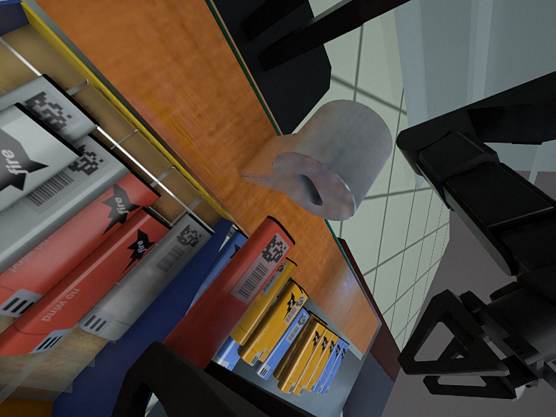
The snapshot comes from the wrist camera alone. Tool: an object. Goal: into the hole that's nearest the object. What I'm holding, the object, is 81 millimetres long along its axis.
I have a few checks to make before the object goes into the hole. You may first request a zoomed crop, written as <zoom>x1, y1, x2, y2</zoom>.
<zoom>110, 110, 410, 410</zoom>
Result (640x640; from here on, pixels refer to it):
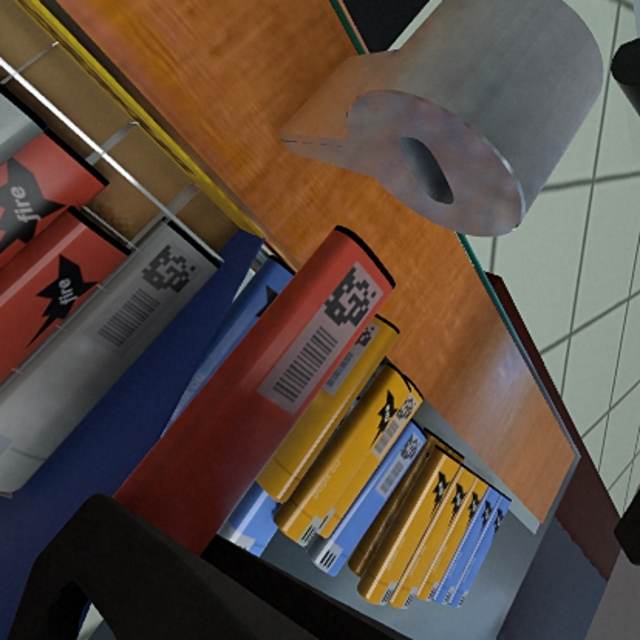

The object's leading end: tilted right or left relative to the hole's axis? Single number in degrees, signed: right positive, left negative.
+1
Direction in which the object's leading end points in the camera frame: [0.60, -0.74, 0.31]

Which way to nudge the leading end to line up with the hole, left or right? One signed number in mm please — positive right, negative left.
-0.8

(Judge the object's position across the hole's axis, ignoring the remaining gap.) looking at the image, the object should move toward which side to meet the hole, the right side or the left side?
the left side
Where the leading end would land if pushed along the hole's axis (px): [429, 173]
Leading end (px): [367, 256]

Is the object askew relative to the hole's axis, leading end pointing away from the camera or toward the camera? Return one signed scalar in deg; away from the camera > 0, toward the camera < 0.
-1

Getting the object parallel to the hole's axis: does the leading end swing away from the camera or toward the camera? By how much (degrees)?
Away, 1°
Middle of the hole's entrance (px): [426, 172]

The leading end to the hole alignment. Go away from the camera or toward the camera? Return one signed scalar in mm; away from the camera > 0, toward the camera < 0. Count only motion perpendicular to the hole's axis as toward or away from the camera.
+0.6
